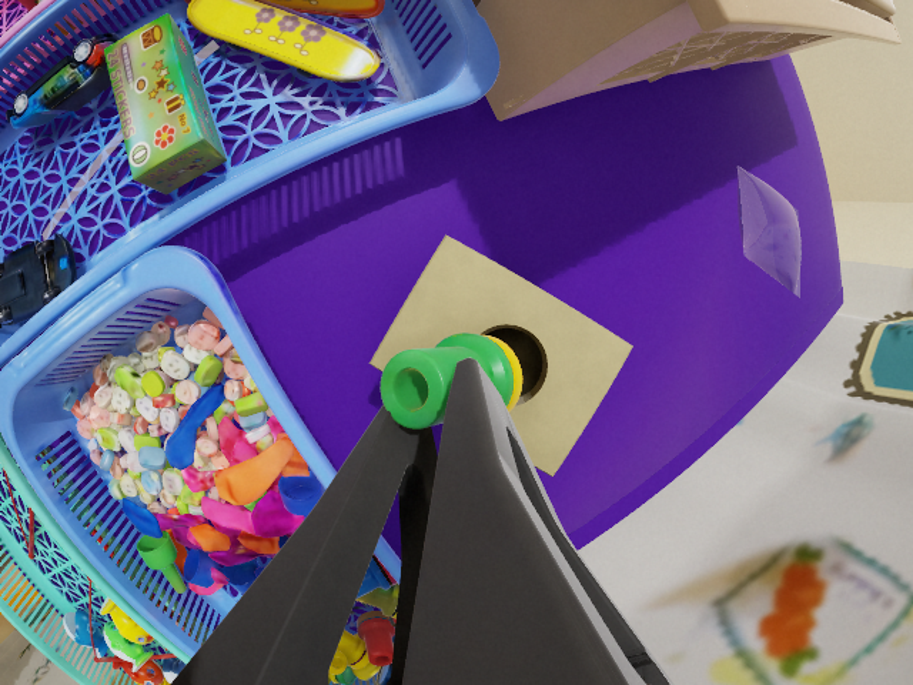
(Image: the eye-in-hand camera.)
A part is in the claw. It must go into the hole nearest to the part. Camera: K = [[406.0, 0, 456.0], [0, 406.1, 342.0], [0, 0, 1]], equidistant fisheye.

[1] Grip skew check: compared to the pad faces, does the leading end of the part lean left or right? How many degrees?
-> 11° right
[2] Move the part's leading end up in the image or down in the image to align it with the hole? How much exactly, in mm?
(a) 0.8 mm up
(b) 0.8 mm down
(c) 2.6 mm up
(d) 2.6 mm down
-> c
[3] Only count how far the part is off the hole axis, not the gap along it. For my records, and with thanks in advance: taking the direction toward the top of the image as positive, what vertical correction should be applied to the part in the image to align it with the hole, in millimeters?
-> +2.6 mm
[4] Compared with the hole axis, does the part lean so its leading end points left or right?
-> right
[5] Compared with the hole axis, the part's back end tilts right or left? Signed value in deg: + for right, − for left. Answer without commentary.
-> -22
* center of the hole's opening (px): [506, 365]
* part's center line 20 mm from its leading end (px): [440, 385]
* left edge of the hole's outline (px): [465, 365]
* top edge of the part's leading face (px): [481, 334]
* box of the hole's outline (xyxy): [465, 324, 547, 406]
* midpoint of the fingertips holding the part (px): [442, 395]
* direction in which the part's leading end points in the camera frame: [0.49, 0.01, 0.87]
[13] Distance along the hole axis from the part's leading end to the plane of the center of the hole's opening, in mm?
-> Can't tell exactly when looking along the axis: probably 9 to 22 mm. A look from the side would settle it.
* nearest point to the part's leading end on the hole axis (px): [506, 368]
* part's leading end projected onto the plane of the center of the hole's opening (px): [485, 374]
